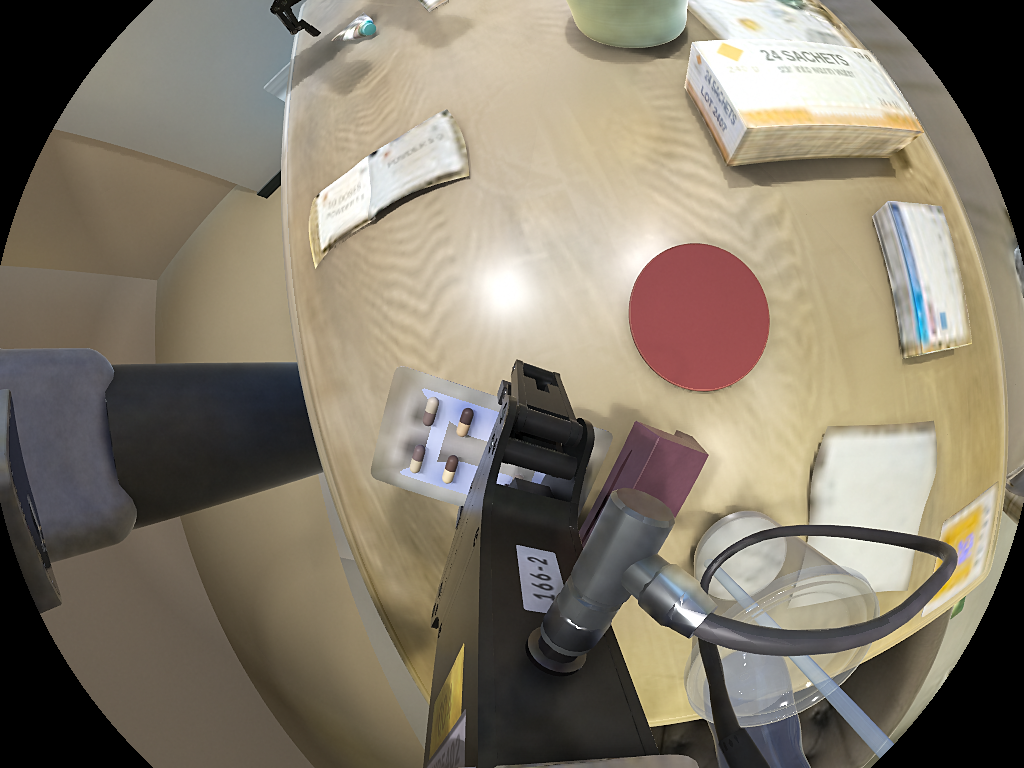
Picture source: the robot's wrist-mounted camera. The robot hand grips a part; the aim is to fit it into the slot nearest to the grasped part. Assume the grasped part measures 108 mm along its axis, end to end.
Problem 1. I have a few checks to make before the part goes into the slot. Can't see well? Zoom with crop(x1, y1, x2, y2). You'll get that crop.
crop(290, 328, 730, 768)
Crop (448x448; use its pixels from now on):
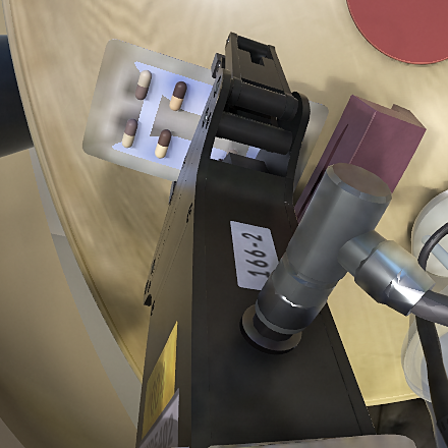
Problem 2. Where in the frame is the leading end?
(308, 160)
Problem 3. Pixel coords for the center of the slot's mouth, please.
(319, 178)
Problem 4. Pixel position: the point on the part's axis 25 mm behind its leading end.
(261, 148)
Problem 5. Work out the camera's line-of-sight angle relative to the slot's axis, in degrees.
57
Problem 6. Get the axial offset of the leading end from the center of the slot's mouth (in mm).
2.9
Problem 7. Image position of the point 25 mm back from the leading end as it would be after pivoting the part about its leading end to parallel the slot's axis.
(264, 148)
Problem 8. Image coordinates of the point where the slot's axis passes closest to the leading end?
(314, 177)
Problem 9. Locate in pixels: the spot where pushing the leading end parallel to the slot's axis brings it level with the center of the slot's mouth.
(312, 162)
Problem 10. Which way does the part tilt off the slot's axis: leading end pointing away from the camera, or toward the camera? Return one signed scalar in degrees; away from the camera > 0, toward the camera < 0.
-7
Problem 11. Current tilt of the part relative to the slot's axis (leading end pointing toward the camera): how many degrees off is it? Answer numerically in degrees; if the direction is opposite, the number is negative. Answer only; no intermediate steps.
7
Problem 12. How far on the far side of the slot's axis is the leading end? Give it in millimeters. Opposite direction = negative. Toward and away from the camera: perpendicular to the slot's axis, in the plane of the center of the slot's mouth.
9.6
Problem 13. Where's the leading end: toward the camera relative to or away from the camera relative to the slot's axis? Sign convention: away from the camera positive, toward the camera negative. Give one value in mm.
9.6
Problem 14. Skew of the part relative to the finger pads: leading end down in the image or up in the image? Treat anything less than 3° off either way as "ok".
ok
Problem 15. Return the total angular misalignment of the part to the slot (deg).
7
